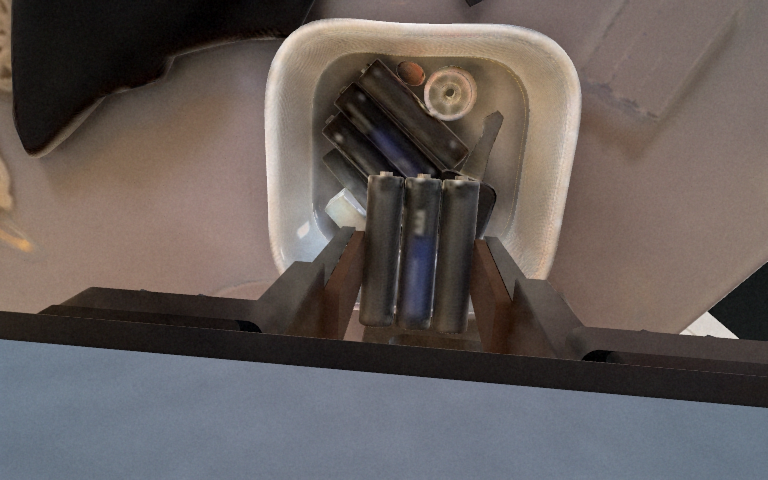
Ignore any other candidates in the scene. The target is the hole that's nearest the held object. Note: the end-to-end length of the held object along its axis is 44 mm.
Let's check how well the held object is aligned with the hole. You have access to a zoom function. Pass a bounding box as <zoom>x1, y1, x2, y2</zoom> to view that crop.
<zoom>170, 110, 540, 480</zoom>
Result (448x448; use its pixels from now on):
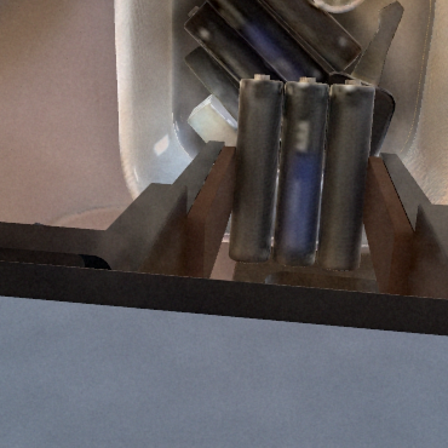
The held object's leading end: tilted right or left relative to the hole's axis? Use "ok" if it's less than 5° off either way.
ok
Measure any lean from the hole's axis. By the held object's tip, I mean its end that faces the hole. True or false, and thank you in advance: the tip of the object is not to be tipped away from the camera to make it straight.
False
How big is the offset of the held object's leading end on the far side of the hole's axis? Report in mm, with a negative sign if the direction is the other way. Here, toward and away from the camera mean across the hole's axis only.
-9.0
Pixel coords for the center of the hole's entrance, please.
(328, 286)
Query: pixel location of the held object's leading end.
(293, 262)
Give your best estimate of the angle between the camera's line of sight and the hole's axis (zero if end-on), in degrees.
57°
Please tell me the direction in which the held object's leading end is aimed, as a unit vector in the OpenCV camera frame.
[-0.07, 0.99, 0.13]
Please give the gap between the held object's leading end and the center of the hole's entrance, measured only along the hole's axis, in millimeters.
11.4 mm
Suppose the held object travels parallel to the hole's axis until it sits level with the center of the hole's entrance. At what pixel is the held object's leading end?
(290, 302)
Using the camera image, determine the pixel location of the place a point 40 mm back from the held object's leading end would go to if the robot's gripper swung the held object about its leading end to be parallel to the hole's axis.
(306, 102)
